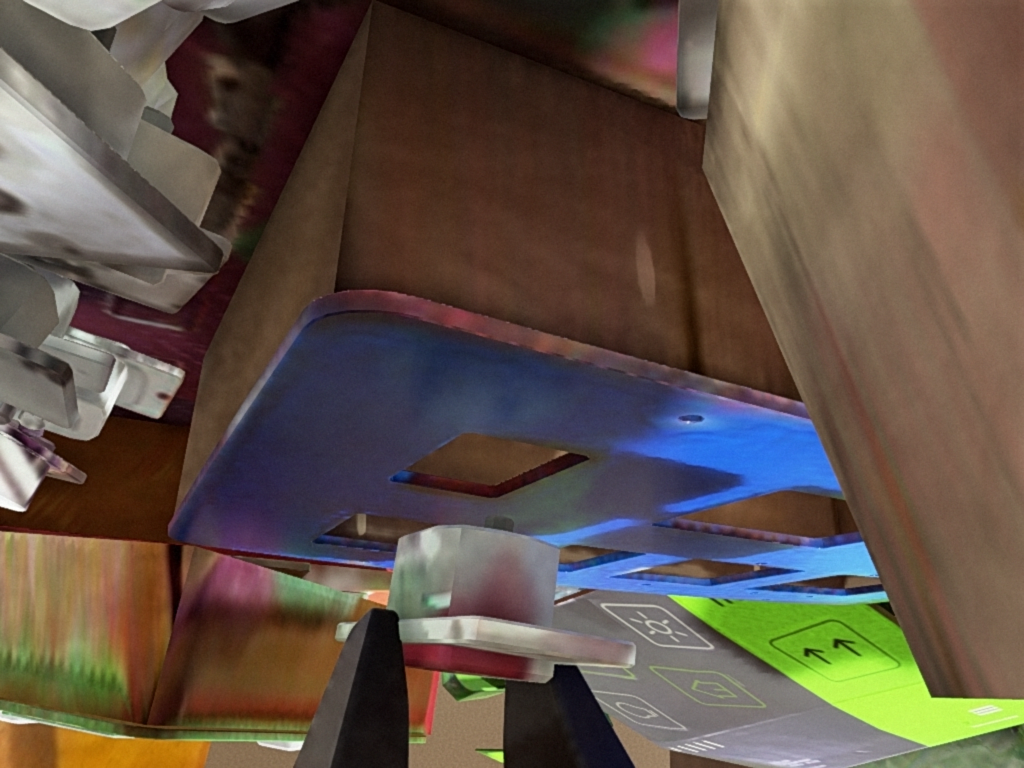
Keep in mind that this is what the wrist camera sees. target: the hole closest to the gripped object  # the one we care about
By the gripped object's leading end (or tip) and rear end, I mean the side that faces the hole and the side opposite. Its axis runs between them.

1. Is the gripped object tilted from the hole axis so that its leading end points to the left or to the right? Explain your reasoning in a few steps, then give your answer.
Leading end at (479, 523)
20 mm back along its center line: (460, 659)
If it were straight, that would be at (470, 660)
The difference has a component of 10.1 px to the left
At about 6.88 px/mm, that's 10.1 / 6.88 = 1.5 mm
Its rear end leans asin(1.5 / 20) = 4° that way, so its leading end points to the right
Final answer: right
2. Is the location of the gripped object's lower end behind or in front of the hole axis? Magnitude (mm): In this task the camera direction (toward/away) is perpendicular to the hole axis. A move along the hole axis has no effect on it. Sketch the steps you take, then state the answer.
Leading end at (479, 523), hole at (481, 468)
Gap along the axis ≈ 8.3 mm
Pushed straight in, it lands at (482, 471)
Its miss has a component of 2.8 px away from the viewer
Scale that way ≈ 1.62 px/mm
Offset = 2.8 / 1.62 = 1.7 mm
Final answer: 1.7 mm behind
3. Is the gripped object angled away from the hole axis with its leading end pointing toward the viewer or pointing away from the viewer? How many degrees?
0°
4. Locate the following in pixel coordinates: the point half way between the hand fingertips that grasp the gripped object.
(471, 628)
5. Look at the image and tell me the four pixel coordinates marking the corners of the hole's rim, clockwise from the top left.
(386, 479), (465, 431), (593, 456), (494, 496)
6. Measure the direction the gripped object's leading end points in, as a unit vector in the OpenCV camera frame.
[0.12, -0.93, 0.36]
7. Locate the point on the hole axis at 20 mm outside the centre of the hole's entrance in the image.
(473, 600)
